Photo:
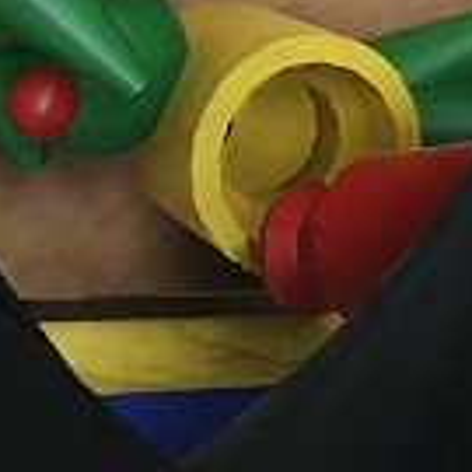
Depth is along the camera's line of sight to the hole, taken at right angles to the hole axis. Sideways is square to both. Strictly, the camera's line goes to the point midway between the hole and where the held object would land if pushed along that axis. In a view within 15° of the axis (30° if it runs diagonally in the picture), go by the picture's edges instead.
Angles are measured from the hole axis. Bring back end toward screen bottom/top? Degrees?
Toward screen bottom, 25°
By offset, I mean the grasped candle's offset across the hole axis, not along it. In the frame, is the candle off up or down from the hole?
down
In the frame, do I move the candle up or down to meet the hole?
up
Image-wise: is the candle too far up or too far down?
Too far down
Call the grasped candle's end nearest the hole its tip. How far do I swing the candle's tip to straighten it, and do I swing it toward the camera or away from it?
15°, away from the camera
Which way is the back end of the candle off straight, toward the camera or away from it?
Away from the camera, by 15°.
